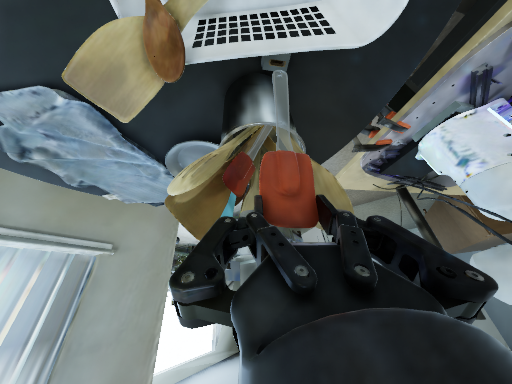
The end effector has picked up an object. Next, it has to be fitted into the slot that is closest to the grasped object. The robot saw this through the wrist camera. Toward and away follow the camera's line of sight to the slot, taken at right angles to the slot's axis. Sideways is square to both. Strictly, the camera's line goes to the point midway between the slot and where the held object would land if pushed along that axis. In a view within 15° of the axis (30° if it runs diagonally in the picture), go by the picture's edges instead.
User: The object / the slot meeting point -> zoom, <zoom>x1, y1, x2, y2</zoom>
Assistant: <zoom>220, 30, 320, 130</zoom>
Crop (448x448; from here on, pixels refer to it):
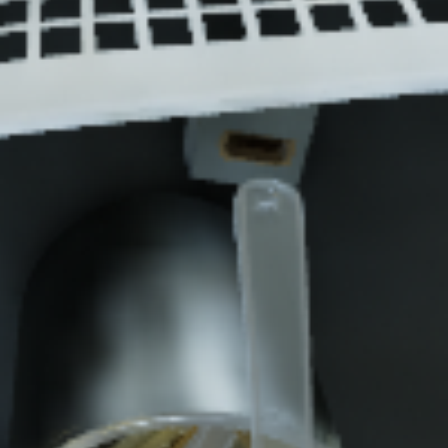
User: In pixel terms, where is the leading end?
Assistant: (265, 184)
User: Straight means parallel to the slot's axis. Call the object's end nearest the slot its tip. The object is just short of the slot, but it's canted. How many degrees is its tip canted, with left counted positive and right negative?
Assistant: -7°
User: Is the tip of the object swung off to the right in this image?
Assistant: Yes.
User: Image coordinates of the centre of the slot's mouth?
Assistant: (256, 149)
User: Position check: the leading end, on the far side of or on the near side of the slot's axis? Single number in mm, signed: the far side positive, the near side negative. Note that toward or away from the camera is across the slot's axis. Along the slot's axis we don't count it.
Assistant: 2
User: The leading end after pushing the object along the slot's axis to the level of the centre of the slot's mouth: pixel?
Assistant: (256, 155)
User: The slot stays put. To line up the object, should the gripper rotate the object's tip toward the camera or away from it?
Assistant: Rotate the tip 2° away from the camera.
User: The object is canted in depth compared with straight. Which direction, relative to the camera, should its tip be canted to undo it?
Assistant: Away from the camera
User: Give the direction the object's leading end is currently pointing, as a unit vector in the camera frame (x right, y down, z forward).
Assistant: [0.02, -0.89, 0.46]
